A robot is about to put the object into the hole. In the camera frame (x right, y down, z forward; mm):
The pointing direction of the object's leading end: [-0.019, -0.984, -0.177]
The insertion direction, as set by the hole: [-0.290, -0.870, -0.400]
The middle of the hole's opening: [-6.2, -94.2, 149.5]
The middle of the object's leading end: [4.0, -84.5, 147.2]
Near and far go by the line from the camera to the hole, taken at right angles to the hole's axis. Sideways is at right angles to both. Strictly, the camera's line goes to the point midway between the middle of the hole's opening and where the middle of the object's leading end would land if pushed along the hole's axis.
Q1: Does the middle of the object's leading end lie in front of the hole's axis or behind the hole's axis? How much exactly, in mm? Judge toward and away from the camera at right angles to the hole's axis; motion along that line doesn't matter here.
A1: In front, 6 mm
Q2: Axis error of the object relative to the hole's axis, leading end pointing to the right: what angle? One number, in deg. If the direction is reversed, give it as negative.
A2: +15
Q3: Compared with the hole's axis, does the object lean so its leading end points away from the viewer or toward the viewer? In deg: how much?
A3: Away, 15°
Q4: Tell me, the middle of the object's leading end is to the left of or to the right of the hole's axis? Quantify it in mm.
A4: Right, 8 mm
